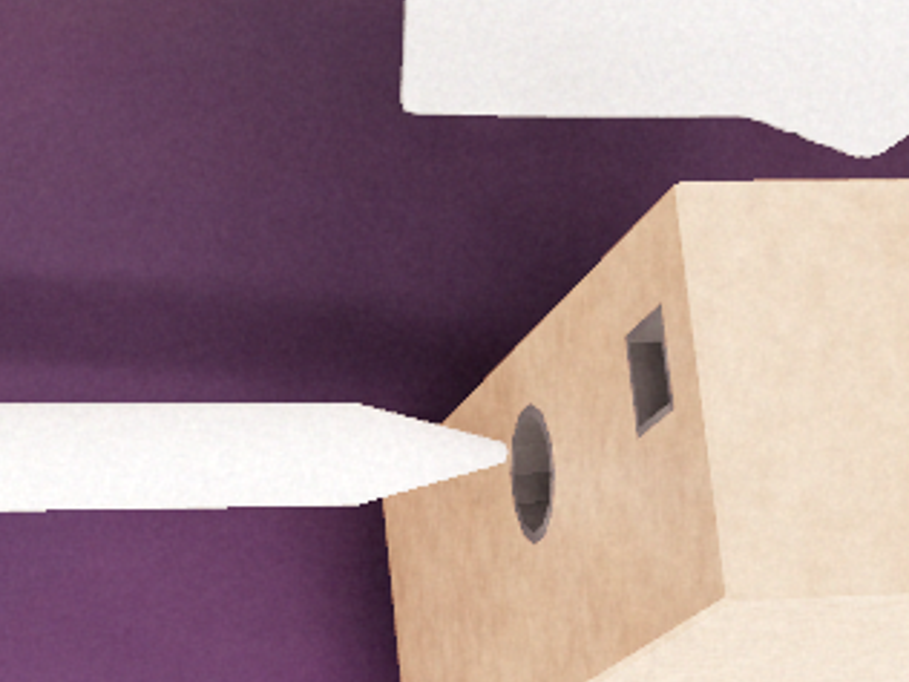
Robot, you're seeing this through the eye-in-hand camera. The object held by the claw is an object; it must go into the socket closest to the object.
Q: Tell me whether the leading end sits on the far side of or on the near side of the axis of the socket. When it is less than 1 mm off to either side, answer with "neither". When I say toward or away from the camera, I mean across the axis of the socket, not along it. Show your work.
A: Leading end at x=505, y=452, socket at x=532, y=473
Gap along the axis ≈ 0.3 mm
Pushed straight in, it lands at x=508, y=452
Its miss has a component of 23.1 px to the far side
Scale that way ≈ 3.6 px/mm
Offset = 23.1 / 3.6 = 6.4 mm
Answer: far side
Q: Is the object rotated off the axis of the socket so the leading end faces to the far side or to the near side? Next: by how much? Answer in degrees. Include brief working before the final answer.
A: If it were straight, the object would be seen about 72° from end-on
It's seen about 58° from end-on
Its tail end leans 72 - 58 = 14° to the near side, so its leading end points to the far side
Answer: far side, 14°
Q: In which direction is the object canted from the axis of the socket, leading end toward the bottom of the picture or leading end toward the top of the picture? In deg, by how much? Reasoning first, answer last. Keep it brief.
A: Leading end at x=505, y=452
30 mm back along its center line: x=198, y=455
If it were straight, that would be at x=170, y=462
The difference has a component of 5.6 px toward the top of the picture
At about 11.9 px/mm, that's 5.6 / 11.9 = 0.5 mm
Its tail end leans asin(0.5 / 30) = 1° that way, so its leading end points toward the bottom of the picture
Answer: down, 1°
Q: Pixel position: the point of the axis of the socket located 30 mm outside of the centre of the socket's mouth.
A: x=188, y=484
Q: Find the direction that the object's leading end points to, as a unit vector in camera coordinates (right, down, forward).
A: [0.89, -0.02, 0.46]
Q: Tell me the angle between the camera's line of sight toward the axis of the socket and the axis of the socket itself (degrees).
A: 72°
